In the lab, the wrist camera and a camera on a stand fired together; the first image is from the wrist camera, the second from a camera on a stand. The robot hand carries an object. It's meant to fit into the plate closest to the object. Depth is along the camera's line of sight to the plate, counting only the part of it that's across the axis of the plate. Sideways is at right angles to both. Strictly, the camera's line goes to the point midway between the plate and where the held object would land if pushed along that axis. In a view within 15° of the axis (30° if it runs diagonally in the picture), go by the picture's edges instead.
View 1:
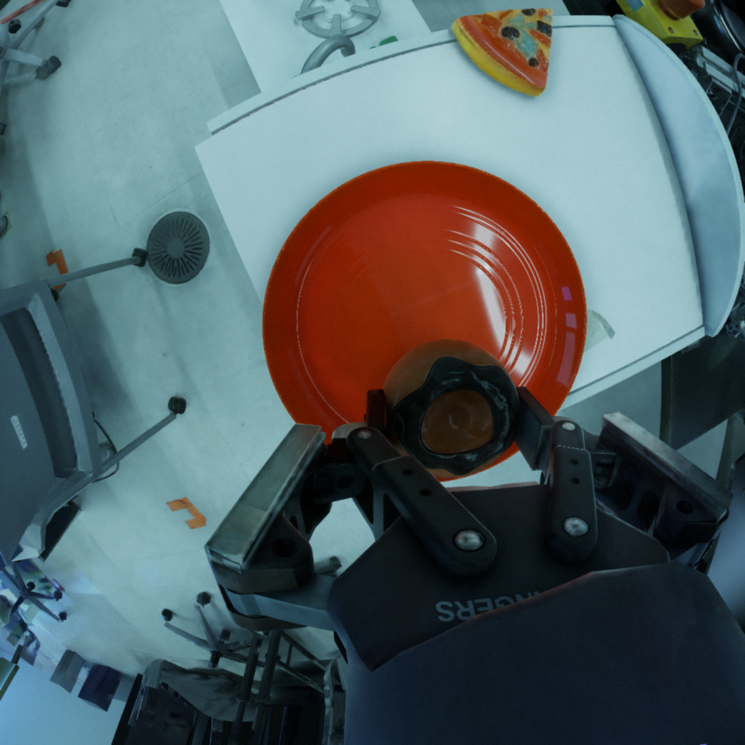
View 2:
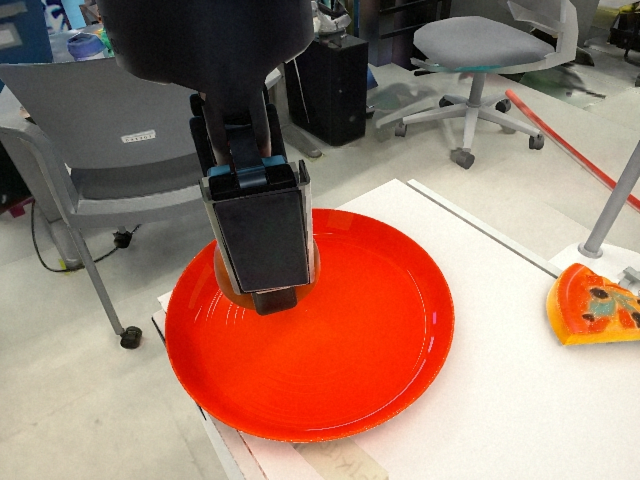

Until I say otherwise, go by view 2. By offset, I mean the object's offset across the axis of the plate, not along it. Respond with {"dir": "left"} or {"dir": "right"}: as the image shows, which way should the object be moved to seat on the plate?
{"dir": "right"}
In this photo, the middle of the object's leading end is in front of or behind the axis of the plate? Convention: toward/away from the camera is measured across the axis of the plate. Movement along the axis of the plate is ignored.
In front
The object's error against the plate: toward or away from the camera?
Toward
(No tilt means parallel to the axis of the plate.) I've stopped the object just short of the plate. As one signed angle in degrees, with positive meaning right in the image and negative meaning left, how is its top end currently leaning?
3.6°
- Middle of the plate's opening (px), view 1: (437, 336)
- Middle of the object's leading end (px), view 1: (445, 403)
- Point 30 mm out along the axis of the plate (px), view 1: (448, 352)
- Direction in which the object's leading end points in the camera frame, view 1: [-0.02, -0.27, 0.96]
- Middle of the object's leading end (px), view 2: (268, 271)
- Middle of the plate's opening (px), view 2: (310, 298)
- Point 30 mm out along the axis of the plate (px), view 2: (308, 265)
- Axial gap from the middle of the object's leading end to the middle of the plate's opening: 32.0 mm
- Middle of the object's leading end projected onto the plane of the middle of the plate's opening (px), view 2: (274, 305)
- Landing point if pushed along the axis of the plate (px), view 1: (434, 379)
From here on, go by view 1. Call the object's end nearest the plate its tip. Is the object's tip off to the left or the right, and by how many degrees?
The left, 2.4°
